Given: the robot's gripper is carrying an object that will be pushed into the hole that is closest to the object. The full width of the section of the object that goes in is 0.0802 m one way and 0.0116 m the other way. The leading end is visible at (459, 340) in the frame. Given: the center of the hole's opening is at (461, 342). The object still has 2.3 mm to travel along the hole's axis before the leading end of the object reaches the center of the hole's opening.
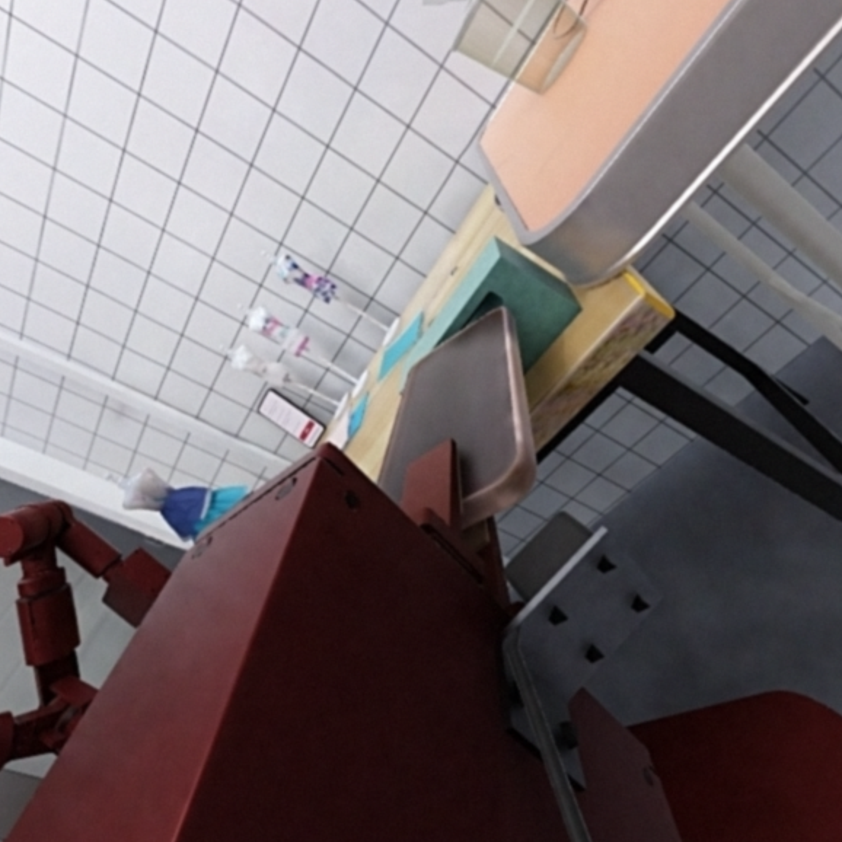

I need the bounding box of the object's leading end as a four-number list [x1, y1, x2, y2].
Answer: [416, 306, 505, 371]

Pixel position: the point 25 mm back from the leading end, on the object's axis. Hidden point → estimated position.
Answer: (457, 357)

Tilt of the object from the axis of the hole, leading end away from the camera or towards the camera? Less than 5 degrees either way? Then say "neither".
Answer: neither

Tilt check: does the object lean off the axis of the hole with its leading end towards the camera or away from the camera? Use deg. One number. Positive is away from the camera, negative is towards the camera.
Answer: +4

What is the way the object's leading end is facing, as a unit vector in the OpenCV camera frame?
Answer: [0.12, -0.48, 0.87]

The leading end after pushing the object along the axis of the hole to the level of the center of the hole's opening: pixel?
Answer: (459, 338)

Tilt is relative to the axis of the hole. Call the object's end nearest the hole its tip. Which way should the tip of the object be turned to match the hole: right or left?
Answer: Left

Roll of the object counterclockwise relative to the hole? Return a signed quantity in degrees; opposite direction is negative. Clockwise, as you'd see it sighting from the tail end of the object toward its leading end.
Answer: -19

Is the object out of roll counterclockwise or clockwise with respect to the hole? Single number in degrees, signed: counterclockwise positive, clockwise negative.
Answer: -19

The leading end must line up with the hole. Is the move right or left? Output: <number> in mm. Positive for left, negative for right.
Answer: -1.2
